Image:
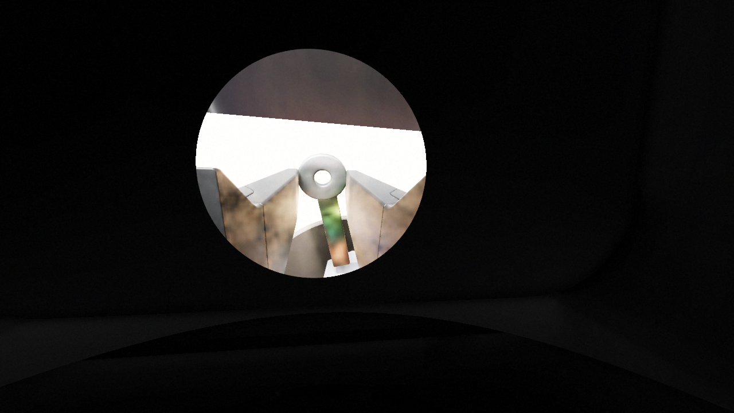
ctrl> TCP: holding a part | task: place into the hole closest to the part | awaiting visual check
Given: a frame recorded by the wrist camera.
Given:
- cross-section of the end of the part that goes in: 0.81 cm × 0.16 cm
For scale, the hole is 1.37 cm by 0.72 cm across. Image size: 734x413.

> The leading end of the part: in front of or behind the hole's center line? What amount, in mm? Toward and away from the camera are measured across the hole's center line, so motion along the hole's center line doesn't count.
behind, 2 mm
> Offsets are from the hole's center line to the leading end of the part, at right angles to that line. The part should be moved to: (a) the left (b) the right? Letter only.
b
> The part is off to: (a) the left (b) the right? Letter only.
a
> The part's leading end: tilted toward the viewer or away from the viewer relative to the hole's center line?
away
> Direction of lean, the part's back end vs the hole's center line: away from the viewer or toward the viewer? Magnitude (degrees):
toward, 3 degrees
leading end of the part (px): (341, 265)
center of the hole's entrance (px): (350, 267)
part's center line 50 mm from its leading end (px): (320, 167)
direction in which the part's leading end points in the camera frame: [0.13, 0.86, 0.49]
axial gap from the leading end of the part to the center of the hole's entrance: 0 mm
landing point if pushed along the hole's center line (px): (342, 266)
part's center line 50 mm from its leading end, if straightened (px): (322, 165)
